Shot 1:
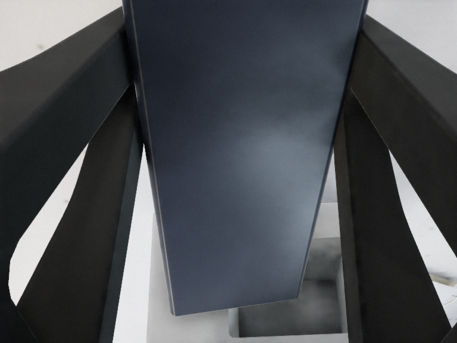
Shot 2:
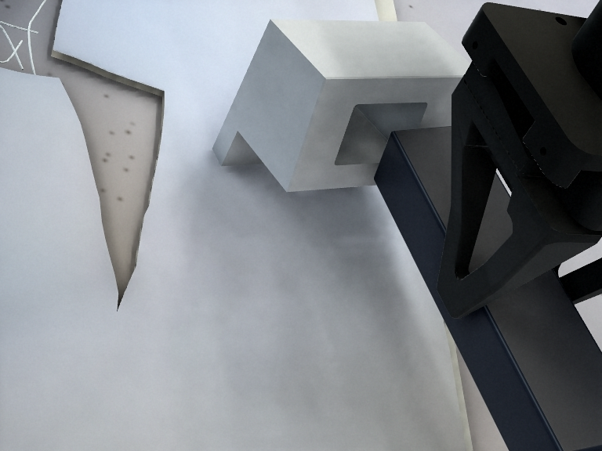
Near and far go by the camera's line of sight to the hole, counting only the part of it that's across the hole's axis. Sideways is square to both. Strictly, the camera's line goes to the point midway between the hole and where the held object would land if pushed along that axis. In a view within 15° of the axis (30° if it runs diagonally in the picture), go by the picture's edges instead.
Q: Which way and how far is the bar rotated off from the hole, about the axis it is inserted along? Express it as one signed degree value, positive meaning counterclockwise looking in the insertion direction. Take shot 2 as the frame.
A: +9°

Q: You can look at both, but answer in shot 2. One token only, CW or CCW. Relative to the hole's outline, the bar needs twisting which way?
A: CW

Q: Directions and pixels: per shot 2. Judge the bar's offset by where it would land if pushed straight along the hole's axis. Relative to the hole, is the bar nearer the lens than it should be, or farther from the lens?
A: Farther

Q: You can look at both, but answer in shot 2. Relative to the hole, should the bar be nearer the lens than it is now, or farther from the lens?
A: Nearer

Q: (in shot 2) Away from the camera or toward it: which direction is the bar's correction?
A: Toward the camera.

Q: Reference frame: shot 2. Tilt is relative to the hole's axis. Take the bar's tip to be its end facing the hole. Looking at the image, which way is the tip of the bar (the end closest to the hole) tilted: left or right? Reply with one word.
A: right

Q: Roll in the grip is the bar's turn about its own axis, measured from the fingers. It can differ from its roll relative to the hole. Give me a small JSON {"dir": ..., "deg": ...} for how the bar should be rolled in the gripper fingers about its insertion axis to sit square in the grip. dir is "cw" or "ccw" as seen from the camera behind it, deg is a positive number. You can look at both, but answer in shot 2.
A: {"dir": "cw", "deg": 11}

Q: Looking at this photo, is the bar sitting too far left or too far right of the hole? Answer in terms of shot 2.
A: It's sitting too far right.
